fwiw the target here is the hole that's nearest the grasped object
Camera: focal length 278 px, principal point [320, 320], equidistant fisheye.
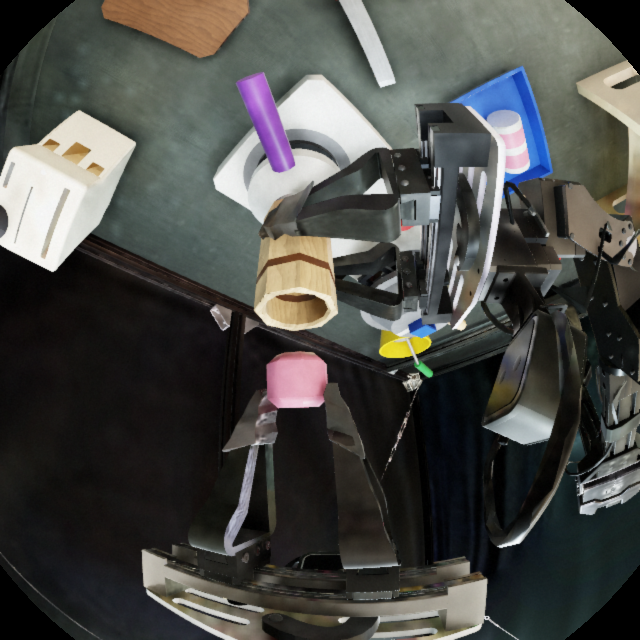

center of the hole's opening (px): [296, 312]
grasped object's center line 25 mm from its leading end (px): [298, 407]
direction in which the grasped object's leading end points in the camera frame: [-0.05, -0.95, 0.31]
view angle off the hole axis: 59°
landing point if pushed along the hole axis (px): [296, 309]
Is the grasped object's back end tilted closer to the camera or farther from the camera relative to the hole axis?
farther
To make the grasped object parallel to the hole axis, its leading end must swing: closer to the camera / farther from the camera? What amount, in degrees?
farther, 11°
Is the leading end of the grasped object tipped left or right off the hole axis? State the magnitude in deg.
left, 1°
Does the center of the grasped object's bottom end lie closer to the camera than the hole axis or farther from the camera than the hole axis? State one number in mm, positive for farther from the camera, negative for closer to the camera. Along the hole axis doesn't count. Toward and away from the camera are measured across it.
-2.9
